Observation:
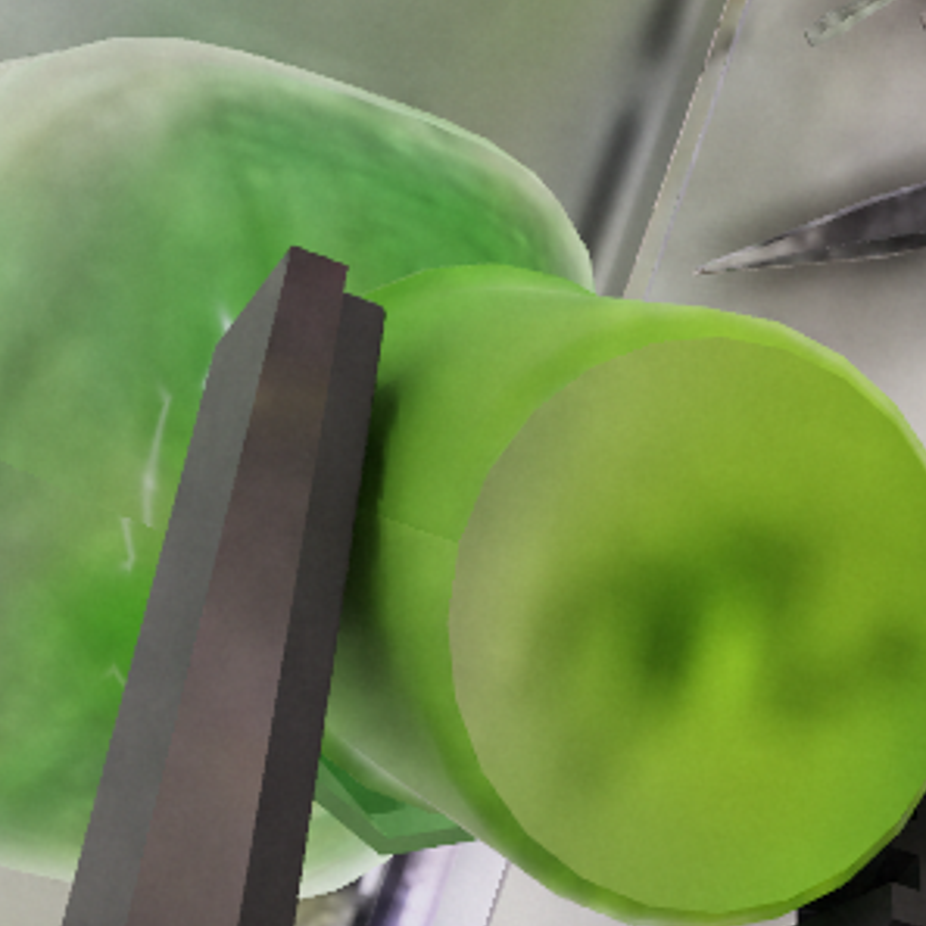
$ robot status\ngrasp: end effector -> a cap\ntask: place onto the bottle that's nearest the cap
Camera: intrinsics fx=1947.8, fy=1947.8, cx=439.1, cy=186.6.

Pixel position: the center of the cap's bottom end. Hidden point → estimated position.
[483, 531]
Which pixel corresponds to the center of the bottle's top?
[447, 671]
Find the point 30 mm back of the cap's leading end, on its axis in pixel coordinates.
[677, 571]
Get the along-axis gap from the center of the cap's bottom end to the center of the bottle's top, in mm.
22 mm
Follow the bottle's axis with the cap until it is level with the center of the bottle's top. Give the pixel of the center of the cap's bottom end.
[385, 471]
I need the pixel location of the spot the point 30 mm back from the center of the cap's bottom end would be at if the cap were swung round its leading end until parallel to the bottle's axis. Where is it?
[680, 652]
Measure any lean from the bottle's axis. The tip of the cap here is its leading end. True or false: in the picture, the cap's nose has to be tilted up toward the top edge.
True
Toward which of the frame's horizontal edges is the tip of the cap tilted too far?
Toward the bottom edge
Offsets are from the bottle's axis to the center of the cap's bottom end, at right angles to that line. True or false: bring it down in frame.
True
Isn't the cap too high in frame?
Yes
